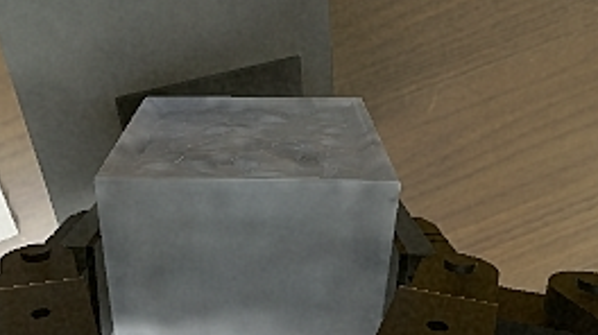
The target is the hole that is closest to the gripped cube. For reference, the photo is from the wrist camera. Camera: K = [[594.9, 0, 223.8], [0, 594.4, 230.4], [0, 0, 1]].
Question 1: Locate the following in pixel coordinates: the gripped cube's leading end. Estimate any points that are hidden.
(251, 190)
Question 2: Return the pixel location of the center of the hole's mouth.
(223, 161)
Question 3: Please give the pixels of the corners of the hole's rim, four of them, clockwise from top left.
(114, 97), (299, 54), (312, 212), (152, 259)
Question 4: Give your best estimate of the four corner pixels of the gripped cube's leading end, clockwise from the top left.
(144, 95), (362, 96), (344, 272), (159, 268)
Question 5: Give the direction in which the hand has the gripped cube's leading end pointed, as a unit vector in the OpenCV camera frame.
[0.07, -0.49, 0.87]
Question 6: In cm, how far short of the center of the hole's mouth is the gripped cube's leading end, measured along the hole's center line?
2.47 cm
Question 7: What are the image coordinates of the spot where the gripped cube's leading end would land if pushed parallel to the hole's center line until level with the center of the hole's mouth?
(223, 159)
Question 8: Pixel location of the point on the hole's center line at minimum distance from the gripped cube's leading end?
(251, 192)
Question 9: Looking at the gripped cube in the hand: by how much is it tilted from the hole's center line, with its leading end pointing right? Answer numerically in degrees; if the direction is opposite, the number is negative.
22
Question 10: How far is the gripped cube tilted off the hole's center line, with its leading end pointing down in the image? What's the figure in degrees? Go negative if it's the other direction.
-2
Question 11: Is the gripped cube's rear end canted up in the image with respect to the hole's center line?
No
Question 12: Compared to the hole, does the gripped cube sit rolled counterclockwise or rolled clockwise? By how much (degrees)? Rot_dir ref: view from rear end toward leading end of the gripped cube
7° clockwise
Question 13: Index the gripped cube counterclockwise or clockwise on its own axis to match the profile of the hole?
Counterclockwise
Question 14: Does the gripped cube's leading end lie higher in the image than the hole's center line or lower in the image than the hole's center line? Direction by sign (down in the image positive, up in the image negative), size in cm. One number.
-0.06
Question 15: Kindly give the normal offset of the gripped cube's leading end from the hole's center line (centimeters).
0.06
